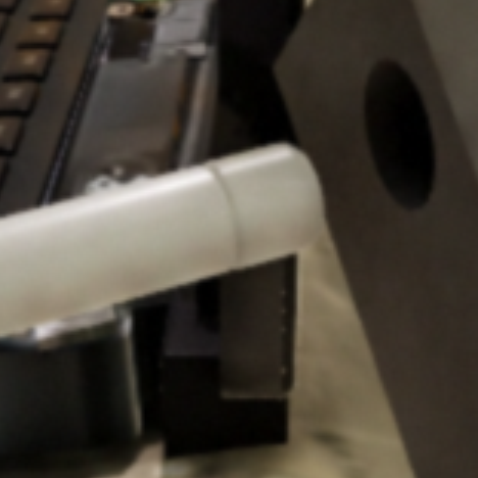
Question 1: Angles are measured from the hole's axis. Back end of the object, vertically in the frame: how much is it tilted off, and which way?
2°, down

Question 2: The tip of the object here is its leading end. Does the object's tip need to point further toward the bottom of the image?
Yes

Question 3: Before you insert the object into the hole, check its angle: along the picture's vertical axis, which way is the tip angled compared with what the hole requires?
Up

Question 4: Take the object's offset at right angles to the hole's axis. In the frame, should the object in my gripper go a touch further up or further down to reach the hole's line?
up

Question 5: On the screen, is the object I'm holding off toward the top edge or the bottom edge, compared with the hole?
bottom

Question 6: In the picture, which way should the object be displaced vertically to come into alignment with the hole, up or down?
Up

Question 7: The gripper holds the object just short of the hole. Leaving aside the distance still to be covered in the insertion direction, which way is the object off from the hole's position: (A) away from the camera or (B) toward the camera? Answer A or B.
A

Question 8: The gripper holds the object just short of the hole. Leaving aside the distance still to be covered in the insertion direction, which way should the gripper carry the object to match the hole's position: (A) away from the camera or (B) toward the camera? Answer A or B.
B
